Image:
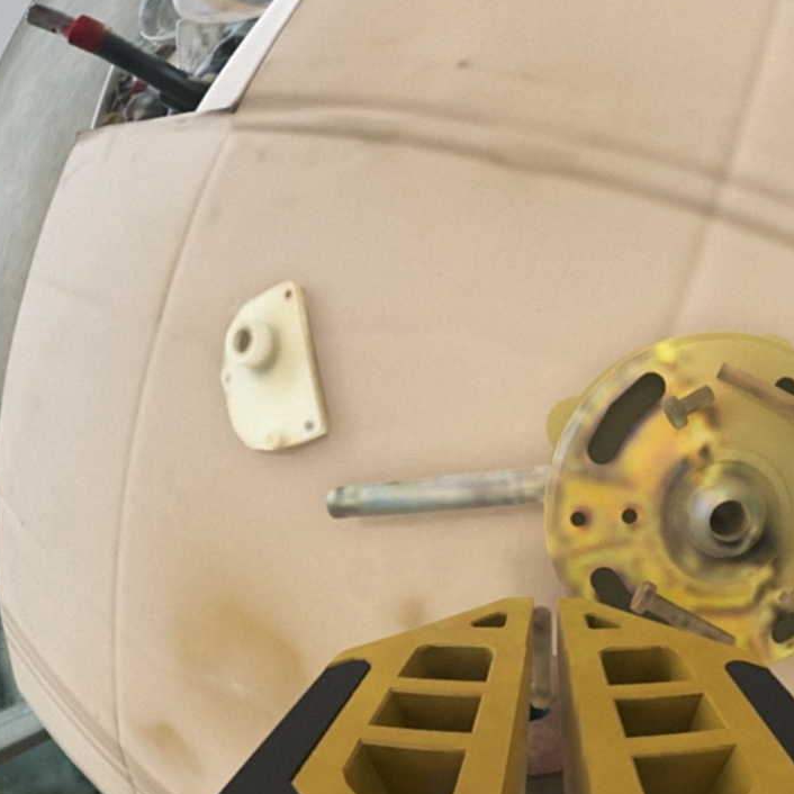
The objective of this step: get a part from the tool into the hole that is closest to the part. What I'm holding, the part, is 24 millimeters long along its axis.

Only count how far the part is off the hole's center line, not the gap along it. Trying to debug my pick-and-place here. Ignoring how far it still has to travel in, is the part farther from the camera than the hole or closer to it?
Closer

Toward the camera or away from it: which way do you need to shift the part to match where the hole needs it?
Away

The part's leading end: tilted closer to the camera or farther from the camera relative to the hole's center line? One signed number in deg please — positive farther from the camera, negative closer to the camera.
6

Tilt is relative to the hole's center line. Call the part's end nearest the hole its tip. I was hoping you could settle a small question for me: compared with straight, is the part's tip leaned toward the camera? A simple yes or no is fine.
No

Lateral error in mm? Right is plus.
3.0 mm

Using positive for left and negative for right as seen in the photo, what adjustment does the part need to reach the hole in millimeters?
+3.0 mm

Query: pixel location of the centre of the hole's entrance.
(530, 707)

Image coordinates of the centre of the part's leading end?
(544, 697)

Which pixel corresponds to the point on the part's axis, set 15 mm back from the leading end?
(542, 647)

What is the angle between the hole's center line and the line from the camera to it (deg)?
44

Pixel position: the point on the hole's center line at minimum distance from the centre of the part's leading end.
(529, 691)

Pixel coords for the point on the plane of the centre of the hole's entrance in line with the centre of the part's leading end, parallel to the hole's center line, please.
(544, 713)

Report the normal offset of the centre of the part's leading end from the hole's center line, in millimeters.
3.5
